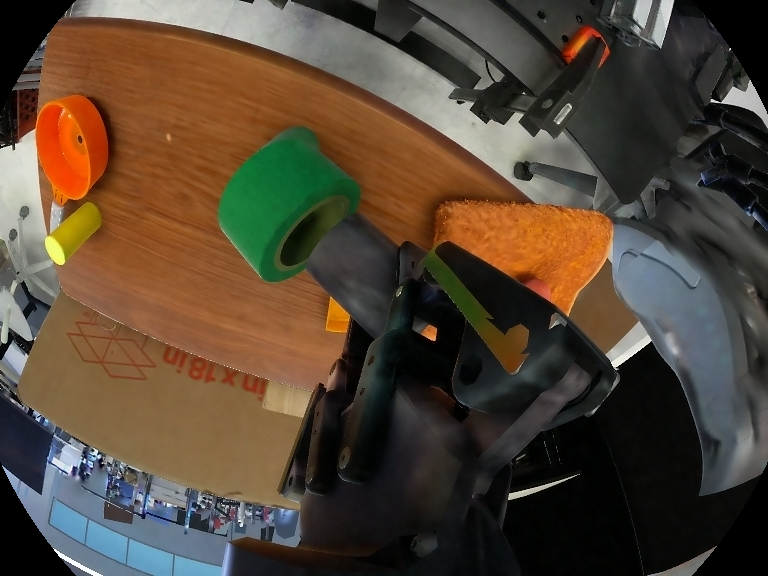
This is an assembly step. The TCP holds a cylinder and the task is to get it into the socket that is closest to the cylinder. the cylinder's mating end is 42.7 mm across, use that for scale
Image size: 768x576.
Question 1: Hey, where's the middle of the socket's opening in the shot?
[313, 234]
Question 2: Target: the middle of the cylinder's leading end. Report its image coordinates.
[335, 244]
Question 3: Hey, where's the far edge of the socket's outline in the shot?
[324, 244]
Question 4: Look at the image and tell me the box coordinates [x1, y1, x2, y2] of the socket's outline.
[280, 201, 344, 266]
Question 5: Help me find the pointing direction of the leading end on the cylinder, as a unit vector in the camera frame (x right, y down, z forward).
[-0.73, -0.68, 0.08]
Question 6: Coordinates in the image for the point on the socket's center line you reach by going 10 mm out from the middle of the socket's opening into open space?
[325, 246]
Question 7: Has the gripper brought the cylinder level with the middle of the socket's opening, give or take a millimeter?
No
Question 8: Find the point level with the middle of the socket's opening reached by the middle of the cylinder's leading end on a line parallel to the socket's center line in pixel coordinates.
[318, 227]
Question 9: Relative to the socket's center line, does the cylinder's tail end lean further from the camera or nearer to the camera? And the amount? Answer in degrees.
0°
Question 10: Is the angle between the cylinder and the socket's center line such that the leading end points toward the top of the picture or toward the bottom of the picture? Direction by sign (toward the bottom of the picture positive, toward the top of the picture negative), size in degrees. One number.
1
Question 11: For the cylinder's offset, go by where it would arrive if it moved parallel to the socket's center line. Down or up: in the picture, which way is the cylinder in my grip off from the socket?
up
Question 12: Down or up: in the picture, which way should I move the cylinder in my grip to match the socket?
down
